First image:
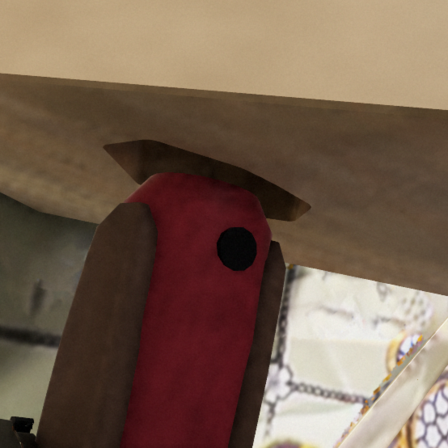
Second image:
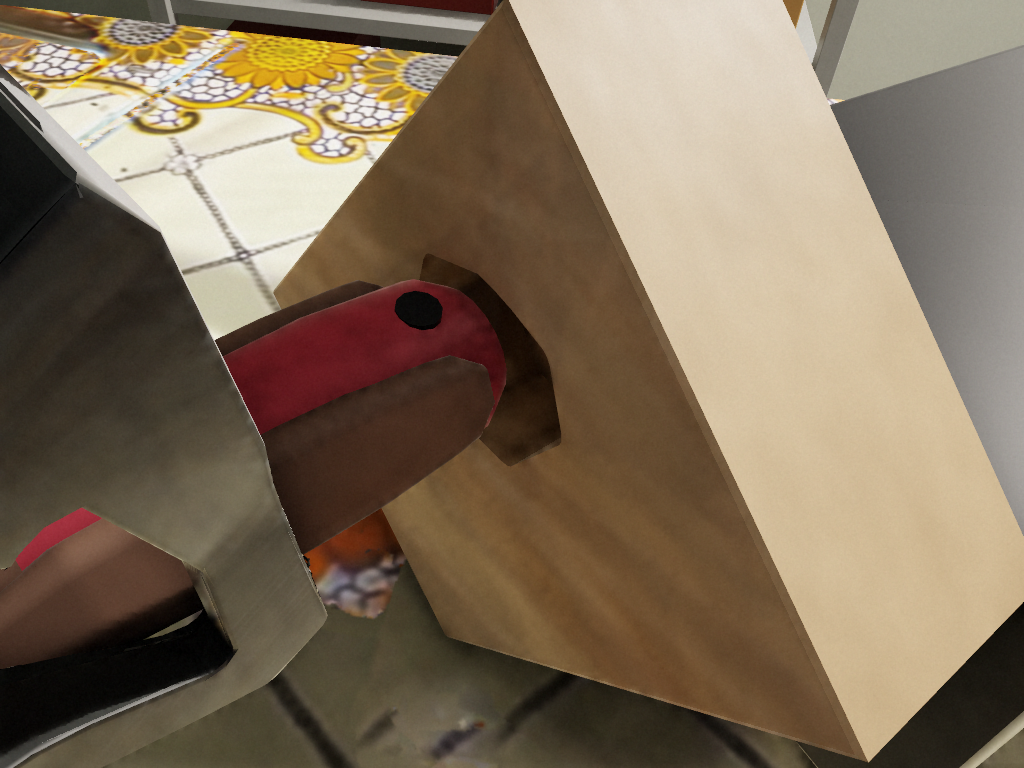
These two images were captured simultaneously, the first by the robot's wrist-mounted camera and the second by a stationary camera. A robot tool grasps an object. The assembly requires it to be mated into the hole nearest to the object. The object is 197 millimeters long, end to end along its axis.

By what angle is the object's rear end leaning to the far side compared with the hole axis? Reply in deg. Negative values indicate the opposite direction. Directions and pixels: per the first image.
0
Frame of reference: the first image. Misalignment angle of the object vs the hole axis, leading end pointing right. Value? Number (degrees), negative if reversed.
-4
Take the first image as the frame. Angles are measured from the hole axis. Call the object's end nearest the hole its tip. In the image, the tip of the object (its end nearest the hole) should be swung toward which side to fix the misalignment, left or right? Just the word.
right
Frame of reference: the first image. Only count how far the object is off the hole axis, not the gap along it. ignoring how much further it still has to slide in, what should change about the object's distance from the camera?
make it farther
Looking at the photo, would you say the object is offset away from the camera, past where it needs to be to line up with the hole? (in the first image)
No
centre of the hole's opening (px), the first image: (204, 185)
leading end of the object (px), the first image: (205, 185)
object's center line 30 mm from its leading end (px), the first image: (160, 383)
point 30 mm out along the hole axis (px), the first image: (148, 369)
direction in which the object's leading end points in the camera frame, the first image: [0.20, -0.92, 0.33]
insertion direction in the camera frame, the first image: [0.26, -0.90, 0.34]
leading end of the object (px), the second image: (470, 341)
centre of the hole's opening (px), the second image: (482, 363)
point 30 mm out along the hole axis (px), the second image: (301, 455)
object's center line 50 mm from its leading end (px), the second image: (140, 517)
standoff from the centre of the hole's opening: 1.2 mm
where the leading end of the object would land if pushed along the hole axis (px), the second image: (477, 338)
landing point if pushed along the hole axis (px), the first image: (207, 178)
